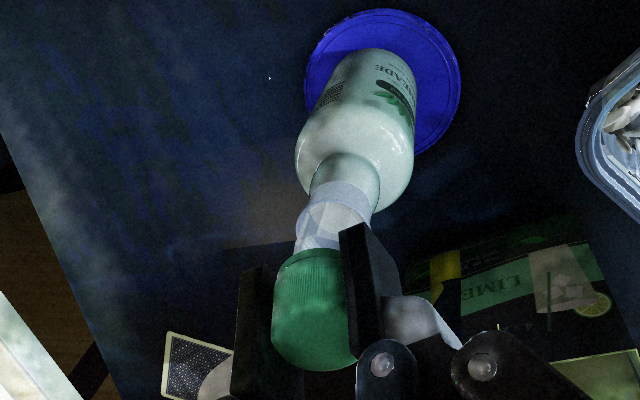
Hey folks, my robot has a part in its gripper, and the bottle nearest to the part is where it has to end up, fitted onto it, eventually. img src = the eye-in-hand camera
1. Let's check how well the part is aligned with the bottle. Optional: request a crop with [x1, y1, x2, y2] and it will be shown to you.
[210, 180, 400, 370]
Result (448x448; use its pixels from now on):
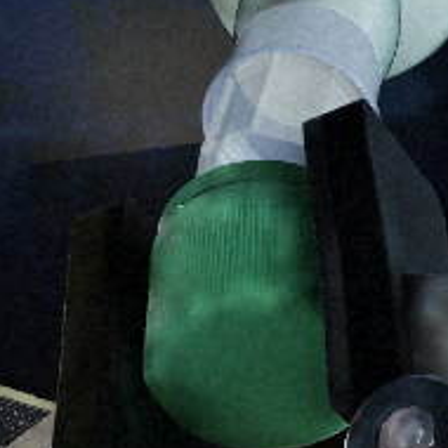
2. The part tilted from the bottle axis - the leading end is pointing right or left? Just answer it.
left
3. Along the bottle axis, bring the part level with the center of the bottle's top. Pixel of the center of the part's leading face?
[276, 192]
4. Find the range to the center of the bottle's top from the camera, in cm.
15.2 cm
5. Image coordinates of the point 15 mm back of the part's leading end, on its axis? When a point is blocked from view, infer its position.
[262, 336]
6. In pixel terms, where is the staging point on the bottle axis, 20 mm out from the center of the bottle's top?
[241, 301]
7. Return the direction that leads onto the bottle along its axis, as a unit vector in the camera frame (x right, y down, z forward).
[0.17, -0.50, 0.85]
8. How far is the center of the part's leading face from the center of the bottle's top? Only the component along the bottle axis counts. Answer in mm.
9.1 mm
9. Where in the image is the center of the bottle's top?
[271, 192]
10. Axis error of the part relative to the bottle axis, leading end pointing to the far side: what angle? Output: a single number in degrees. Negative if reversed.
-2
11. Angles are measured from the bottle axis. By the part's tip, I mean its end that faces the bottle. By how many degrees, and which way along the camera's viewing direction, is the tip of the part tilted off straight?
2° toward the camera
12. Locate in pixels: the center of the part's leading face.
[263, 239]
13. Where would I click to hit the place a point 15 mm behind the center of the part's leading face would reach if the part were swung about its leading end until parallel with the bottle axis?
[239, 327]
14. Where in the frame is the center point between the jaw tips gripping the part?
[253, 205]
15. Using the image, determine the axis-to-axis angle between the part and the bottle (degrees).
11°
